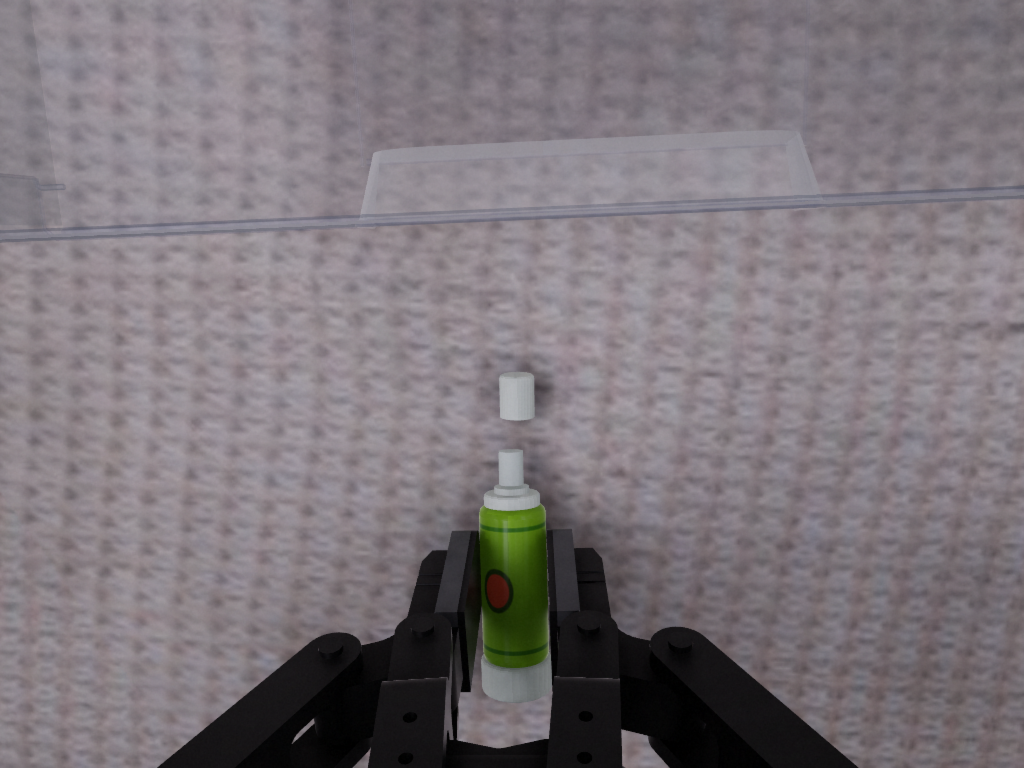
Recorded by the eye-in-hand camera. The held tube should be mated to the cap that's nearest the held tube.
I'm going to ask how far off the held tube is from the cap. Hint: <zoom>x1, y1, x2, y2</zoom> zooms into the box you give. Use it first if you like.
<zoom>400, 360, 630, 590</zoom>
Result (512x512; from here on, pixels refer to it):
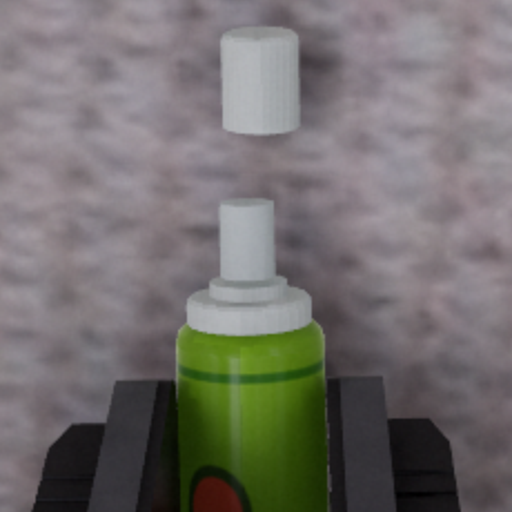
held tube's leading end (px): x=246, y=202
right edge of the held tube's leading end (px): x=273, y=201
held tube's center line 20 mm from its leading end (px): x=251, y=369
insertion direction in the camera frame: [-0.02, -0.98, -0.19]
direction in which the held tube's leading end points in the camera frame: [-0.03, -1.00, -0.07]
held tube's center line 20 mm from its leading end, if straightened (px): x=249, y=363
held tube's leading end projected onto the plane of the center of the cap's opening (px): x=245, y=135

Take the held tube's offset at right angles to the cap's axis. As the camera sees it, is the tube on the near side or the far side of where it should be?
the near side

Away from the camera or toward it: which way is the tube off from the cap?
toward

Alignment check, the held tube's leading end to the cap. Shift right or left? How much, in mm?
1.9 mm right

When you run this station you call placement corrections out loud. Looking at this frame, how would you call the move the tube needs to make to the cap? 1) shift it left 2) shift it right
2

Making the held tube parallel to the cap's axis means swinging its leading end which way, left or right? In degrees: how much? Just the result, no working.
1 degree right

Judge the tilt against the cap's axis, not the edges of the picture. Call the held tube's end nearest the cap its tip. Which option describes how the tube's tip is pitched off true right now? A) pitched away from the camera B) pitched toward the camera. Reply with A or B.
A
